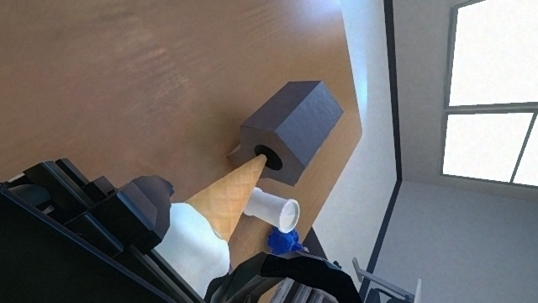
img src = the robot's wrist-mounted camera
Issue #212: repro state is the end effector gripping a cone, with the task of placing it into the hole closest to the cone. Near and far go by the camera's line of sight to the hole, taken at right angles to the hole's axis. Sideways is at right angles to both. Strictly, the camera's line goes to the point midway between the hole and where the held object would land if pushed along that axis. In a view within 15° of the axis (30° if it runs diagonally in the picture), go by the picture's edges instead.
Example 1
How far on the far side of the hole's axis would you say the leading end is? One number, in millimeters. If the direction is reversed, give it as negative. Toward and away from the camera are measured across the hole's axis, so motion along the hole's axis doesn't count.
-5.4
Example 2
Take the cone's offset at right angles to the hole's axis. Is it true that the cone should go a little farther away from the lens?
Yes
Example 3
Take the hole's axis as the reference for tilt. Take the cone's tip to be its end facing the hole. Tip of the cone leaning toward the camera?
No
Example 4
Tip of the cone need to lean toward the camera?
Yes
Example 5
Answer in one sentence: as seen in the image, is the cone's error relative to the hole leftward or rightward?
Its error is leftward.
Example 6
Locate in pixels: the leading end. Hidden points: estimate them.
x=264, y=156
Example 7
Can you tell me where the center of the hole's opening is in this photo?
x=267, y=158
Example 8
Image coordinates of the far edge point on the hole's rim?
x=262, y=163
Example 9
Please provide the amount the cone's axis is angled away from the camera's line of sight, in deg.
56.8°
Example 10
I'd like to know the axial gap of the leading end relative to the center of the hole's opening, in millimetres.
3.7 mm
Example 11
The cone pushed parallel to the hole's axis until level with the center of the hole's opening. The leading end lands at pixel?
x=267, y=152
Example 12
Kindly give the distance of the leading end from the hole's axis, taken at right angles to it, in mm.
6.0 mm
